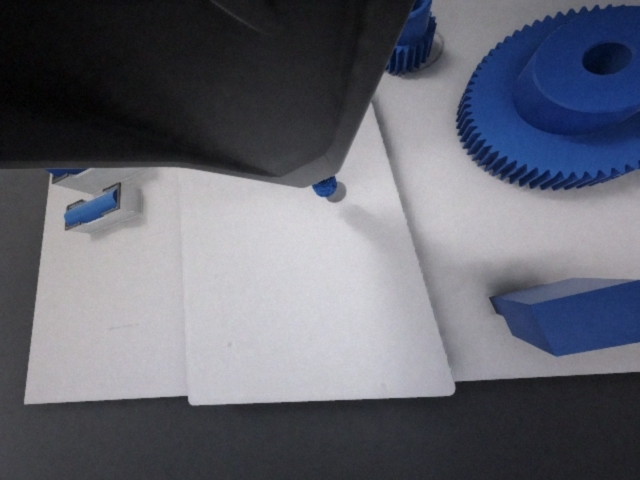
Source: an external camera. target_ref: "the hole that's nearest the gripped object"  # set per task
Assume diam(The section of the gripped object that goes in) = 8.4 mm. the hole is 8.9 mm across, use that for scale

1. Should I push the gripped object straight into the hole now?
No. Swing the gripped object's tail end 7° left, pivoting on its leading end. Shift the gripped object 1.0 mm right and 2.6 mm up in the image. Then push it straight in.
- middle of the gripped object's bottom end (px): (325, 186)
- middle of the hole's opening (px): (335, 191)
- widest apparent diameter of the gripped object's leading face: 24 px
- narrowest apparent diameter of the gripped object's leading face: 22 px
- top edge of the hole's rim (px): (335, 181)
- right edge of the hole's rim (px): (346, 190)
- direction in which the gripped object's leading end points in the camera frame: [0.18, 0.16, 0.97]
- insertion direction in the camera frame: [0.30, 0.15, 0.94]
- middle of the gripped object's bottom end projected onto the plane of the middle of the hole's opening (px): (333, 198)
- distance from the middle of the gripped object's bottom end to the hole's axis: 2.8 mm
